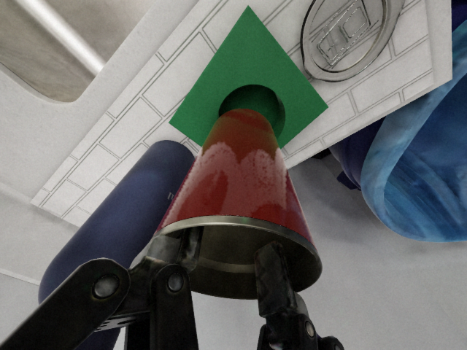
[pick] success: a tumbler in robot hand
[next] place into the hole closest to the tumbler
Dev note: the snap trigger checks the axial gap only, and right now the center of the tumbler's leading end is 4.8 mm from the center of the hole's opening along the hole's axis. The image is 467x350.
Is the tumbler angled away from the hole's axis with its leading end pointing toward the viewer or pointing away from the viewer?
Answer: Toward
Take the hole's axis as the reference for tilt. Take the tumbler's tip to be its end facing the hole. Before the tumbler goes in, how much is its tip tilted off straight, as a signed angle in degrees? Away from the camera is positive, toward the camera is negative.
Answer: -4°
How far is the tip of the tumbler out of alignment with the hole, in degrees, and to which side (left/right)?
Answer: 6 degrees, right
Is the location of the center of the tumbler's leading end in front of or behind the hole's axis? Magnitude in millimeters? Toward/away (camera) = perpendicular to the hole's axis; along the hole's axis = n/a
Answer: Behind, 15 mm
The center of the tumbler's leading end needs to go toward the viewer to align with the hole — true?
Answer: Yes
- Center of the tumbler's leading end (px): (242, 138)
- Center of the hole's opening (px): (251, 122)
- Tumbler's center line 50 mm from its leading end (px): (240, 165)
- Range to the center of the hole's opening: 20.2 cm
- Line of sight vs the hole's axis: 19°
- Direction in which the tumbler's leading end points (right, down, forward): [0.08, -0.64, 0.76]
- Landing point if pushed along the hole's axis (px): (241, 137)
